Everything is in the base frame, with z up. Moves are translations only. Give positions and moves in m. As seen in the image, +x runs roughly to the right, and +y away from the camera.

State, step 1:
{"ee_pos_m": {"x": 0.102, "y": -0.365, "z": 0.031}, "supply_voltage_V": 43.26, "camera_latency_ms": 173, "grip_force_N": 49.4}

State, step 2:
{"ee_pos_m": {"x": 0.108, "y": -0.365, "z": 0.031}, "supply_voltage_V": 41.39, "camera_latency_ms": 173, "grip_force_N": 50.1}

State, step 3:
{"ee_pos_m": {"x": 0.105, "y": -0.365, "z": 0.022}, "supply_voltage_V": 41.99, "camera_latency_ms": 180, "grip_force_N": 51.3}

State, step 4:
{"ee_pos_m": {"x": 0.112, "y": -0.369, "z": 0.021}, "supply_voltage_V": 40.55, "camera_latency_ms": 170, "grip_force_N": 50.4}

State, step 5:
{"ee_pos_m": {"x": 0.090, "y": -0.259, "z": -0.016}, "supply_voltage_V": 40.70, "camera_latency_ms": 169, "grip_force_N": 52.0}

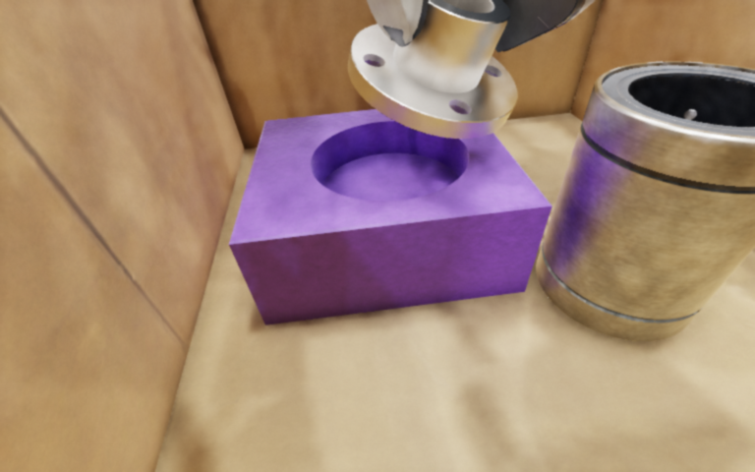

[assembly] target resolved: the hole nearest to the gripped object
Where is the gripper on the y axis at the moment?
-0.259
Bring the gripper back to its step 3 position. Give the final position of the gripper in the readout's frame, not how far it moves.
{"x": 0.105, "y": -0.365, "z": 0.022}
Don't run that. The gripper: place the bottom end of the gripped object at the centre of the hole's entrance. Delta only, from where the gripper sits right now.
{"x": -0.014, "y": 0.003, "z": -0.026}
